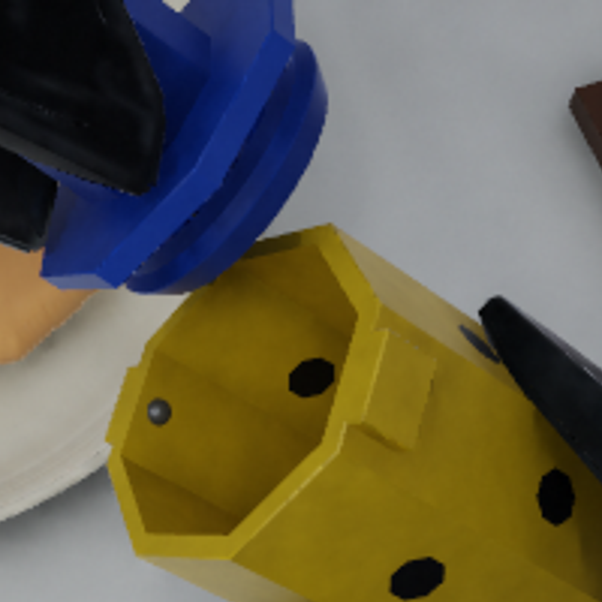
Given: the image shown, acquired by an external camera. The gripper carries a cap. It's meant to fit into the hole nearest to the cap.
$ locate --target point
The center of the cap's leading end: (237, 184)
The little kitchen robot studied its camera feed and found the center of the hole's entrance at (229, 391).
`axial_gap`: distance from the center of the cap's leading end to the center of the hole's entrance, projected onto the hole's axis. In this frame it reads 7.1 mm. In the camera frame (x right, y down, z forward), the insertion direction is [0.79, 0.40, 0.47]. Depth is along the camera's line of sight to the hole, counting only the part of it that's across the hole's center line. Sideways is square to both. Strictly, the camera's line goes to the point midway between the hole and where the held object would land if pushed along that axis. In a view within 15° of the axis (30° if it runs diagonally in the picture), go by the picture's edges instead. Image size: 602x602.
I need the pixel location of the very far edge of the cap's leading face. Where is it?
(194, 167)
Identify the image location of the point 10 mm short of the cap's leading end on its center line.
(179, 143)
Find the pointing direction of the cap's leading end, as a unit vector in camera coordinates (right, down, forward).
[0.81, 0.49, 0.33]
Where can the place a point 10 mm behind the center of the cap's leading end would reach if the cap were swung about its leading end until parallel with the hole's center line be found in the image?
(182, 147)
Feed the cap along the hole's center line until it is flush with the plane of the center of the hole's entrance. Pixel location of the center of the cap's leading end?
(275, 209)
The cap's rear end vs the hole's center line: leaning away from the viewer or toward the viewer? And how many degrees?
9.0° away
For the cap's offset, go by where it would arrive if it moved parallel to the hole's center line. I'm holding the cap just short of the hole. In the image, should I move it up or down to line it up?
down
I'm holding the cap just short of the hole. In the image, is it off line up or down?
up
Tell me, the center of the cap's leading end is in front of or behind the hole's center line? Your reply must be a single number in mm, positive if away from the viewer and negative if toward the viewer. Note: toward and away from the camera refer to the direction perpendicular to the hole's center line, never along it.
14.4
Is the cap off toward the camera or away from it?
away
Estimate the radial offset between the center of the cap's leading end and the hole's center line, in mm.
27.4
